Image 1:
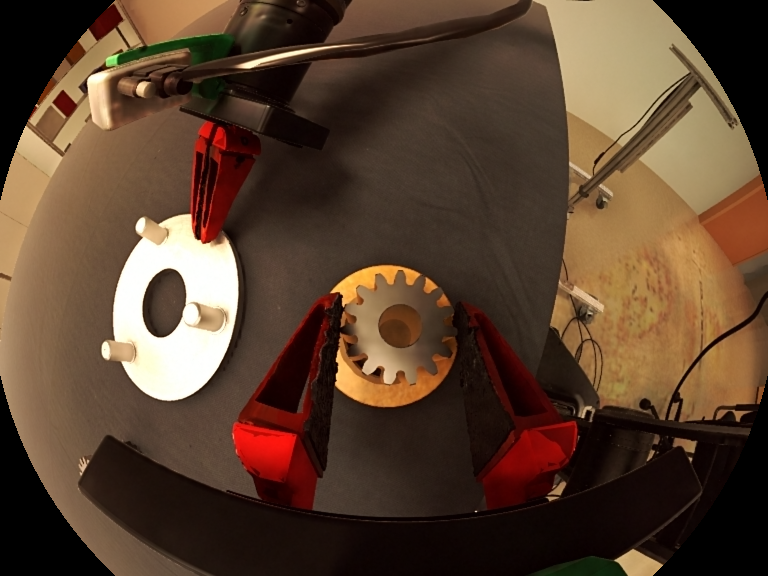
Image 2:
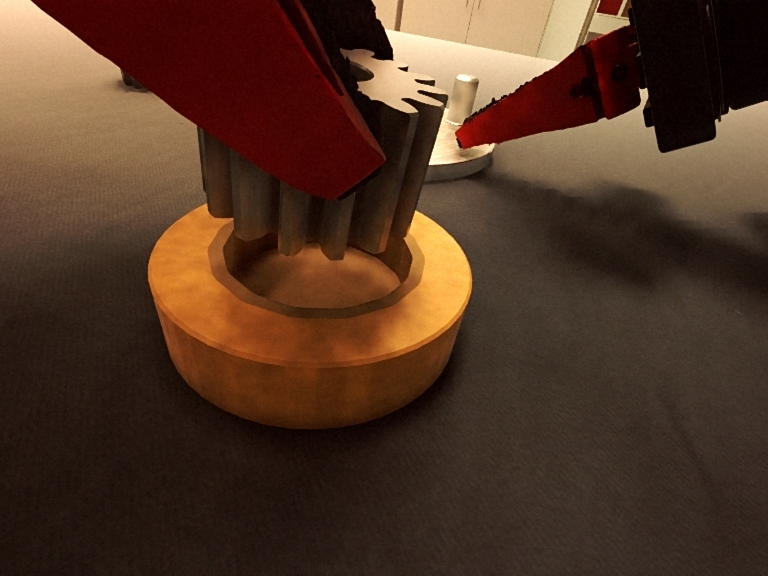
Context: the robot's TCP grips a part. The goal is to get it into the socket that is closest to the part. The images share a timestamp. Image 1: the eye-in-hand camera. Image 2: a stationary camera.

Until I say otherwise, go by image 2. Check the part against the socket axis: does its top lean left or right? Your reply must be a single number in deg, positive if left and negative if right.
-4
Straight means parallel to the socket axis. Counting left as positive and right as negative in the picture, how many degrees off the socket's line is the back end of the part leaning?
-4°
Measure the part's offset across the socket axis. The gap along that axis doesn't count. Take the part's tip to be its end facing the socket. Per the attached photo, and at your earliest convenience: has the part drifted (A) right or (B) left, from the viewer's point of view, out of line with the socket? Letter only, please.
B
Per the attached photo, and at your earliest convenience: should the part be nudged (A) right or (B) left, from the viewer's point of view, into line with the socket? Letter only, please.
A
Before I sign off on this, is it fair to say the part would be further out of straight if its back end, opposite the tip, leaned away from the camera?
No
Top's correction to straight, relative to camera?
4° away from the camera.
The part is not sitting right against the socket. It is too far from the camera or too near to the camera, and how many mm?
Too near to the camera, by 2.9 mm.
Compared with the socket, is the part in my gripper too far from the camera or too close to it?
It's too close to the camera.
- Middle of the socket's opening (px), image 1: x=386, y=334
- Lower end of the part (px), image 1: x=394, y=336
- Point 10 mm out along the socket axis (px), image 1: x=387, y=333
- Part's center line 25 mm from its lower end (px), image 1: x=400, y=325
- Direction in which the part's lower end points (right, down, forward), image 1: [-0.06, 0.31, 0.95]
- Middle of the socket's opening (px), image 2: x=321, y=248
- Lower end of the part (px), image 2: x=314, y=198
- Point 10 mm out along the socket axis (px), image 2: x=322, y=209
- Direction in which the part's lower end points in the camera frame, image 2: [-0.20, 0.74, 0.64]
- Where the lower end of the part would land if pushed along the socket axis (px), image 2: x=313, y=254
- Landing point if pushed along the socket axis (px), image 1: x=393, y=337
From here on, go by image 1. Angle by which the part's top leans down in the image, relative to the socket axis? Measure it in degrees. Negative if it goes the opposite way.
-4
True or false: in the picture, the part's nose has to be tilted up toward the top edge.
True
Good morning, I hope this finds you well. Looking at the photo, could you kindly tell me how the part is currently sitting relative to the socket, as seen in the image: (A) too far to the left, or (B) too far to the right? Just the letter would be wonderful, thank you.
B
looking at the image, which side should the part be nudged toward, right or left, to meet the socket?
left
